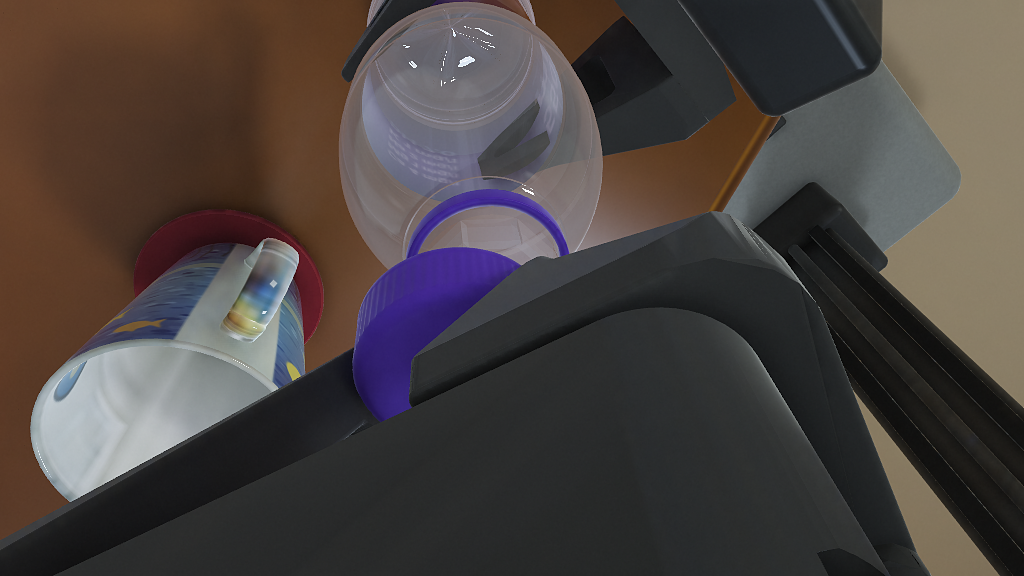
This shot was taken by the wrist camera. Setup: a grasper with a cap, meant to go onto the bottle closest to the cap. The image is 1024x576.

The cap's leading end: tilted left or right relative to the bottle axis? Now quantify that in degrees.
1 degree left

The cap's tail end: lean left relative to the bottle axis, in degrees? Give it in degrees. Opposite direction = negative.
-1

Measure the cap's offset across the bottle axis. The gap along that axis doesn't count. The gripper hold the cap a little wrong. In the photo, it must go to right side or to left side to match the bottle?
Right side

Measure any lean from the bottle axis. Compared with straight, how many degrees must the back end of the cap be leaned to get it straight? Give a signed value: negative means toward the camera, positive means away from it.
-7°

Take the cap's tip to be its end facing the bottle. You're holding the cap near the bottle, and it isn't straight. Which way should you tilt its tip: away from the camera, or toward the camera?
away

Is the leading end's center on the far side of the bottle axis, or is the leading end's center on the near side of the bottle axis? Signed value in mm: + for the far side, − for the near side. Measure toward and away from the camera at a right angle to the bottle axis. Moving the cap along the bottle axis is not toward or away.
-1.8

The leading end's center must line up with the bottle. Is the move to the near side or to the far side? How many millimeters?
1.8 mm to the far side

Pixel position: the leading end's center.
(455, 327)

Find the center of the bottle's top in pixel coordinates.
(493, 303)

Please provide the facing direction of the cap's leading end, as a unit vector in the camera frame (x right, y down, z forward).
[-0.12, -0.59, 0.80]

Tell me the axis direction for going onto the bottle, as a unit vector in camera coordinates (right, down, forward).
[-0.10, -0.50, 0.86]

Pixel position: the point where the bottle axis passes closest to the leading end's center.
(497, 332)

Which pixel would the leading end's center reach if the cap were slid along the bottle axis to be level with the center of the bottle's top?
(453, 298)
